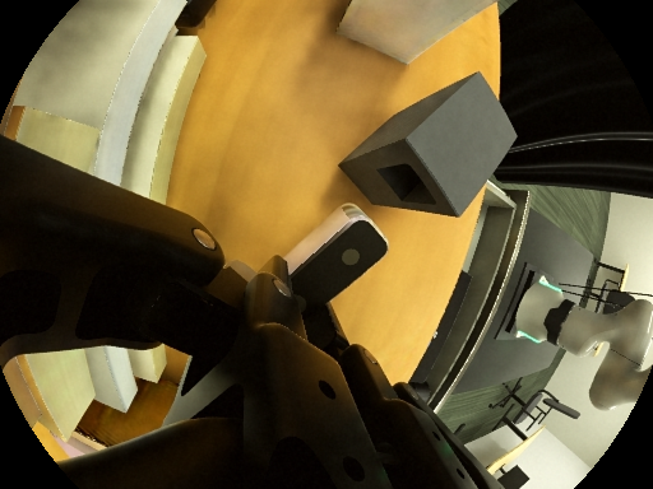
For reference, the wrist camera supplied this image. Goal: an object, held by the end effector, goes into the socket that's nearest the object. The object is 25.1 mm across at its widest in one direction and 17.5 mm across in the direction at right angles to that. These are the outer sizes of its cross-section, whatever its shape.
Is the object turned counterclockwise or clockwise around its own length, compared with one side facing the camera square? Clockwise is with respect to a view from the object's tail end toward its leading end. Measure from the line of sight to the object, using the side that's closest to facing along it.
clockwise

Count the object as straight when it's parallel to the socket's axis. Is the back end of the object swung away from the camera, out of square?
Yes

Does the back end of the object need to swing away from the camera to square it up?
No

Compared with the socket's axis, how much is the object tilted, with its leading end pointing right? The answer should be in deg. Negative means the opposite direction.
4.2

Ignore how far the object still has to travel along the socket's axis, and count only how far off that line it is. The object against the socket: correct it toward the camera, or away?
away
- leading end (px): [371, 220]
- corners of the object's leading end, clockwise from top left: [351, 199], [366, 213], [394, 246], [374, 225]
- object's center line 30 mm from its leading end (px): [310, 273]
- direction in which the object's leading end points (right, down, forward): [0.73, -0.65, -0.18]
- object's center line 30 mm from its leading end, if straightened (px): [311, 280]
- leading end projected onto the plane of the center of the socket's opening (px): [406, 183]
